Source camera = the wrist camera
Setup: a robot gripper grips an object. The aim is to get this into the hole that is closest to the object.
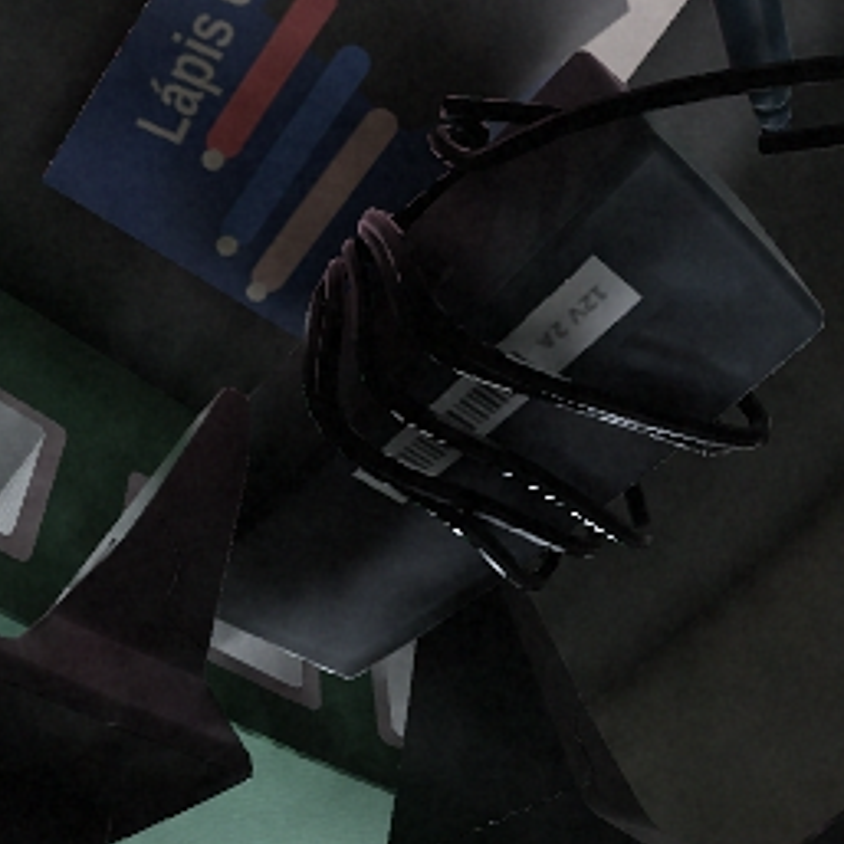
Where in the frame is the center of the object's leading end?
[266, 571]
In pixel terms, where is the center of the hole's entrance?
[222, 588]
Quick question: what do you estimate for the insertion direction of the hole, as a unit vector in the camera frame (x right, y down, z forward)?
[-0.59, 0.69, 0.42]
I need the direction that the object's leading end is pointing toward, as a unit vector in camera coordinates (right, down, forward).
[-0.56, 0.63, 0.53]
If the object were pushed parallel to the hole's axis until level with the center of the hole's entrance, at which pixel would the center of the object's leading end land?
[202, 628]
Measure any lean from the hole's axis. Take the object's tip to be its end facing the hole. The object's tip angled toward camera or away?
away
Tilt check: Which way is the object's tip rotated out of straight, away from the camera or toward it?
The tip is rotated 7.2° away from the camera.
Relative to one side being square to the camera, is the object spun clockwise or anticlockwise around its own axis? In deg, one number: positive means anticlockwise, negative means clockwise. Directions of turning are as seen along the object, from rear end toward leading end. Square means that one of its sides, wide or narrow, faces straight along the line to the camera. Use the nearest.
34.2
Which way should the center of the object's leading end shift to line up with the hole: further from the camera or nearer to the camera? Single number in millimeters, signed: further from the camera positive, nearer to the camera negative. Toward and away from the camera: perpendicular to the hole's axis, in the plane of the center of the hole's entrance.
12.8
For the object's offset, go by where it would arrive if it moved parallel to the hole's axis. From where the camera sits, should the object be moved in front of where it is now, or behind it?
behind
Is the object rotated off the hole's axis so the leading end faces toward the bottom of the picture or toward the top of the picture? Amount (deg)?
up, 2.8 deg
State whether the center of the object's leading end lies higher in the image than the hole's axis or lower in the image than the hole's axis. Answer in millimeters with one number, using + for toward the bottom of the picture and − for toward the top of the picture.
2.9
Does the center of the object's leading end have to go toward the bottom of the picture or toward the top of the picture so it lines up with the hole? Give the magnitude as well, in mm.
up, 2.9 mm
